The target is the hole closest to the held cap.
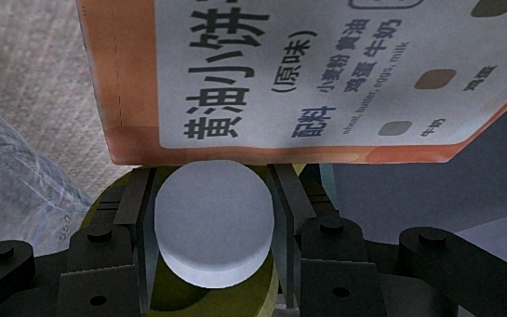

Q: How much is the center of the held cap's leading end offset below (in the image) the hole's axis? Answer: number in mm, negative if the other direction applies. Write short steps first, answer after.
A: Leading end at (214,232), hole at (169,253)
Gap along the axis ≈ 13.6 mm
Pushed straight in, it lands at (220,244)
Its miss has a component of 7.4 px up in the image
Scale that way ≈ 3.34 px/mm
Offset = 7.4 / 3.34 = 2.2 mm
=> -2.2
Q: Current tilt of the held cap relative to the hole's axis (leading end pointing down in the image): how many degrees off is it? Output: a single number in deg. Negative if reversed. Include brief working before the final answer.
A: Leading end at (214,232)
10 mm back along its center line: (214,217)
If it were straight, that would be at (209,222)
The difference has a component of 5.4 px up in the image
At about 3.71 px/mm, that's 5.4 / 3.71 = 1.5 mm
Its rear end leans asin(1.5 / 10) = 9° that way, so its leading end points down in the image
=> +9
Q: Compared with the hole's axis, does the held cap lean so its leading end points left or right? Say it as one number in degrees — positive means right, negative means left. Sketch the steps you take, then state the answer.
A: Leading end at (214,232)
10 mm back along its center line: (214,217)
If it were straight, that would be at (209,222)
The difference has a component of 4.9 px right
At about 3.73 px/mm, that's 4.9 / 3.73 = 1.3 mm
Its rear end leans asin(1.3 / 10) = 7° that way, so its leading end points left
=> -7
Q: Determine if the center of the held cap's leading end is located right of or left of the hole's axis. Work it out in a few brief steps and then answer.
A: Leading end at (214,232), hole at (169,253)
Gap along the axis ≈ 13.6 mm
Pushed straight in, it lands at (220,244)
Its miss has a component of 51.2 px right
Scale that way ≈ 3.26 px/mm
Offset = 51.2 / 3.26 = 15.7 mm
=> Right
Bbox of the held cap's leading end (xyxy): [157, 182, 271, 290]
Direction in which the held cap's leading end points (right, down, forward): [0.02, 0.61, 0.79]
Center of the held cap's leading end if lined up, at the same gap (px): (159,242)
